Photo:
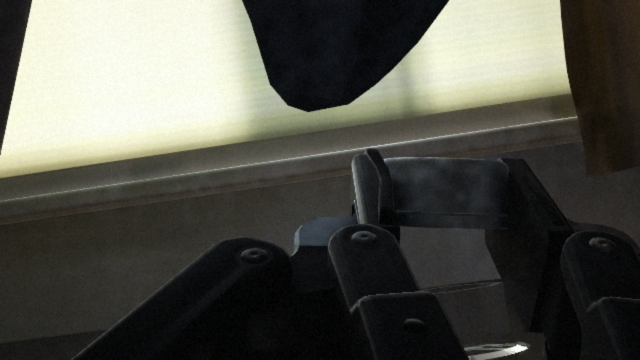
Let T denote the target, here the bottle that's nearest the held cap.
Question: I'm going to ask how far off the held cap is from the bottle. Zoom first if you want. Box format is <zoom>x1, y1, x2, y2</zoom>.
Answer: <zoom>310, 140, 530, 360</zoom>
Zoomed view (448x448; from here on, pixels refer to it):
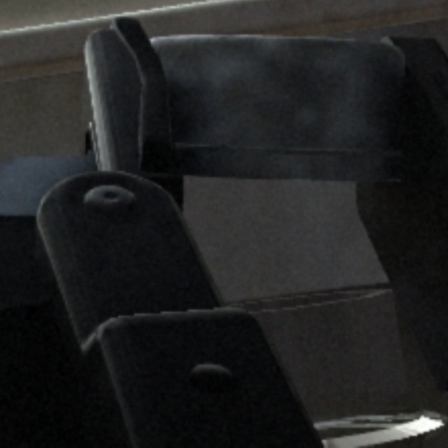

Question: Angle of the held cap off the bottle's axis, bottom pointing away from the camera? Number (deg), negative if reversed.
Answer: 4

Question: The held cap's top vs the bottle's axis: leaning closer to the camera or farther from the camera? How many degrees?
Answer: closer, 4 deg

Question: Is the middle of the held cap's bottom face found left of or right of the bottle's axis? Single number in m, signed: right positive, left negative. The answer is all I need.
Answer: 0.000

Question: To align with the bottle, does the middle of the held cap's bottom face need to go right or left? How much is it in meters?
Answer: 0.000 m

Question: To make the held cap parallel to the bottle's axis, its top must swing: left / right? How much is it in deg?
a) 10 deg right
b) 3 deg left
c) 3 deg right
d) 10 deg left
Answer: d

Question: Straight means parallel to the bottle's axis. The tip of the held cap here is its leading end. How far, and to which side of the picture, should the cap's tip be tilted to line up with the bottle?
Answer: 10° to the right

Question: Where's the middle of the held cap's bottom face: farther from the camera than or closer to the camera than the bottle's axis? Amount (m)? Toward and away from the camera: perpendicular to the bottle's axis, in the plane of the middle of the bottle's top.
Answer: Unclear from this view: somewhere between 0.004 m closer and 0.013 m farther. A closer look or another angle would help.

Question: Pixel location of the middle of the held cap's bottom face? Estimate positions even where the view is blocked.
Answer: (265, 174)

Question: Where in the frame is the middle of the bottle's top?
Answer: (279, 303)

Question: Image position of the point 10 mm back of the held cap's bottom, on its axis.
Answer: (268, 80)

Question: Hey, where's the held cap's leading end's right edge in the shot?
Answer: (403, 179)

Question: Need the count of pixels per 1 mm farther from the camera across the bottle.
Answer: 0.5

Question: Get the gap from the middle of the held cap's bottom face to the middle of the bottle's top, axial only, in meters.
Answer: 0.014 m

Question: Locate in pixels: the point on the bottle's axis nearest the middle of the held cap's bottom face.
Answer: (261, 174)

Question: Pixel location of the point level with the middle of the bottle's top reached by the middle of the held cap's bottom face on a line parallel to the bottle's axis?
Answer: (284, 301)
